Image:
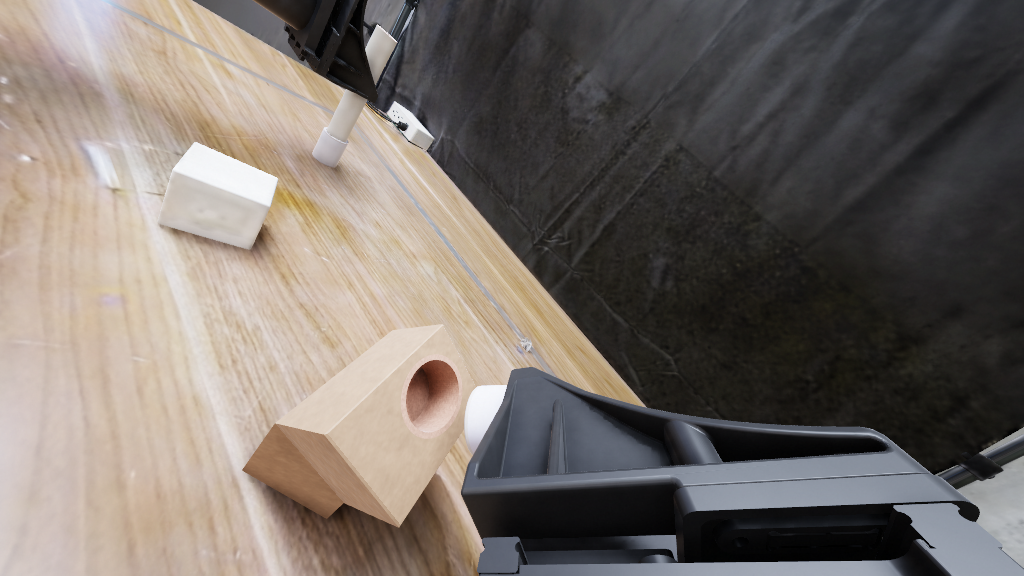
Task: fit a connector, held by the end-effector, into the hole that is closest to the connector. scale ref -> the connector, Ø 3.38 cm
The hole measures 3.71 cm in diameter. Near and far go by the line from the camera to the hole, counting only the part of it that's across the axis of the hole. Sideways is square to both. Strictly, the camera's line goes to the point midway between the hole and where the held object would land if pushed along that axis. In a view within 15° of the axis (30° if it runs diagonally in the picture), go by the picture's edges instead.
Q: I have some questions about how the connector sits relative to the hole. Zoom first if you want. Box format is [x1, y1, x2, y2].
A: [360, 320, 530, 490]
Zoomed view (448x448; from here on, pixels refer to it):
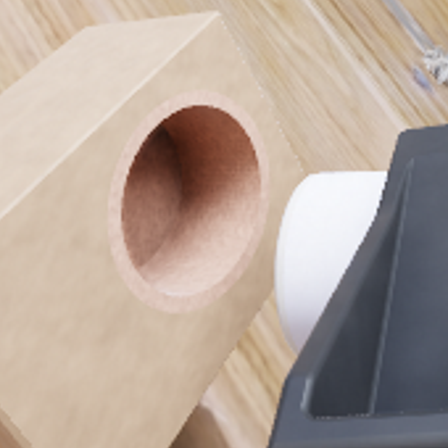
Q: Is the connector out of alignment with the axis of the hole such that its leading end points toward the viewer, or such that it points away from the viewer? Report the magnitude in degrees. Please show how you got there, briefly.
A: Leading end at [313, 263]
10 mm back along its center line: [360, 264]
If it were straight, that would be at [353, 268]
The difference has a component of 7.9 px away from the viewer
At about 3.14 px/mm, that's 7.9 / 3.14 = 2.5 mm
Its tail end leans asin(2.5 / 10) = 14° that way, so its leading end points toward the viewer
Final answer: Toward, 14 deg
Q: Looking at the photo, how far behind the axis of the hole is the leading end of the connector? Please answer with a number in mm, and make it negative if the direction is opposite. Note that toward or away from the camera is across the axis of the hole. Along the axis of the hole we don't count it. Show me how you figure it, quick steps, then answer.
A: Leading end at [313, 263], hole at [197, 197]
Gap along the axis ≈ 23.5 mm
Pushed straight in, it lands at [228, 253]
Its miss has a component of 39.6 px away from the viewer
Scale that way ≈ 3.52 px/mm
Offset = 39.6 / 3.52 = 11.2 mm
Final answer: 11.2
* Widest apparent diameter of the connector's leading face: 187 px
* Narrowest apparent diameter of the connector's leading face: 73 px
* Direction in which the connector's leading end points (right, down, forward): [-0.94, 0.12, 0.31]
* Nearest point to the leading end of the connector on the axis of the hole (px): [281, 202]
